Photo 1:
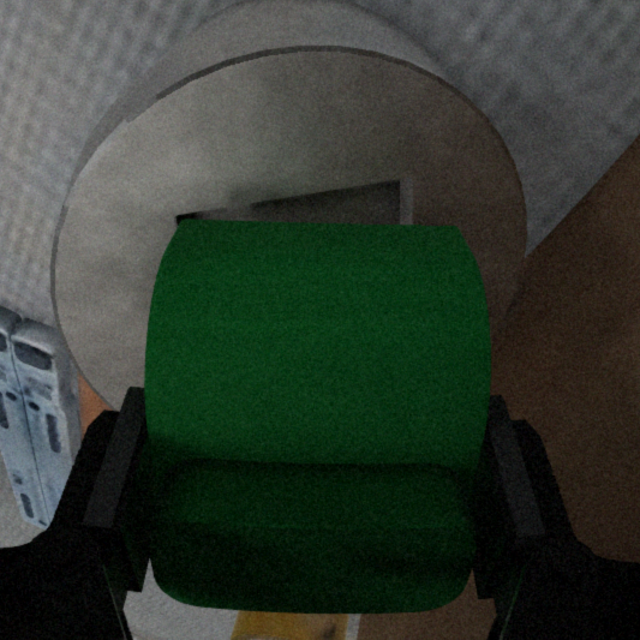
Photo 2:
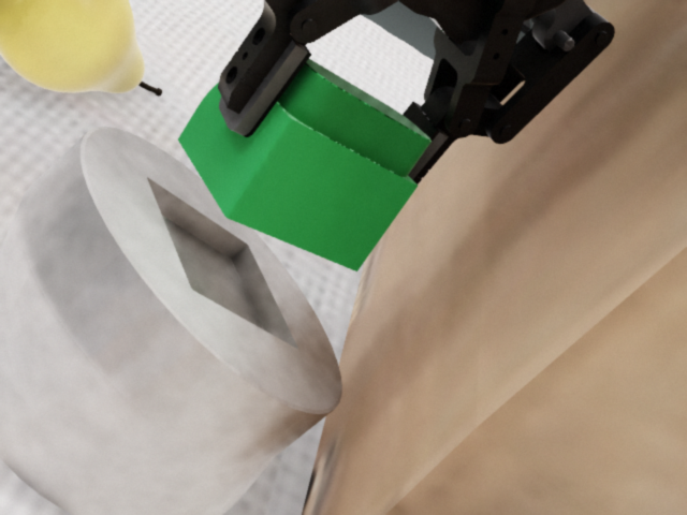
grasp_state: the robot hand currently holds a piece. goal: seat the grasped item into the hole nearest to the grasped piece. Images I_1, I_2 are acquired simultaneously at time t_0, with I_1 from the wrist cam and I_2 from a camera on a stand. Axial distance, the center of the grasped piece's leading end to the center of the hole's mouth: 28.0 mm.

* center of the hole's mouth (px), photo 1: (305, 296)
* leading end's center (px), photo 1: (315, 343)
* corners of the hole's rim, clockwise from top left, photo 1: (173, 215), (412, 177), (409, 357), (210, 396)
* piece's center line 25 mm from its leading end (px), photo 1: (315, 408)
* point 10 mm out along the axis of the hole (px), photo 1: (313, 317)
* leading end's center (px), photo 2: (266, 204)
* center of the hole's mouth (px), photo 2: (223, 264)
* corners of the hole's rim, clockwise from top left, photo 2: (146, 176), (248, 244), (299, 350), (191, 289)
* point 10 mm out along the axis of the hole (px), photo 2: (242, 247)
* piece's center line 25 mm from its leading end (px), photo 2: (301, 151)
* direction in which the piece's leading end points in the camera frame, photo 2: [-0.55, 0.79, 0.26]
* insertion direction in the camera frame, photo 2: [-0.75, 0.63, 0.20]
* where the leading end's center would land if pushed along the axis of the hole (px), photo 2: (214, 250)
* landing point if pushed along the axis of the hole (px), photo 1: (293, 280)
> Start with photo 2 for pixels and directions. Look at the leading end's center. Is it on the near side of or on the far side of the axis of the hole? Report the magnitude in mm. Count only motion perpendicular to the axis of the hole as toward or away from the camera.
2.3 mm to the far side
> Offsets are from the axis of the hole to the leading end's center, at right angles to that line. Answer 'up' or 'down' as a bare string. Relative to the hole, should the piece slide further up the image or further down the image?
down
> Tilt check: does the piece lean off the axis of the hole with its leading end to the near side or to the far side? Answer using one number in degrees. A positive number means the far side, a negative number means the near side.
3
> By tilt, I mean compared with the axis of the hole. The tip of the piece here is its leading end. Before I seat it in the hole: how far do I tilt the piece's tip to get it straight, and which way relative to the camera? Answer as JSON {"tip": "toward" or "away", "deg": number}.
{"tip": "toward", "deg": 3}
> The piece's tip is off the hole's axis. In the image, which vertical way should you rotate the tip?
Up
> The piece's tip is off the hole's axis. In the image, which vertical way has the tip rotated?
Down
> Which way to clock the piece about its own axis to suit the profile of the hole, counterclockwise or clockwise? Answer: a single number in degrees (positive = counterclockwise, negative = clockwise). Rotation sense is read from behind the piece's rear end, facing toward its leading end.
6
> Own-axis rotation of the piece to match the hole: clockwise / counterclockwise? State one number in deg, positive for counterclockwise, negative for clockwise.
6
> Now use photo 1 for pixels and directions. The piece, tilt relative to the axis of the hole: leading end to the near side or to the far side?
far side
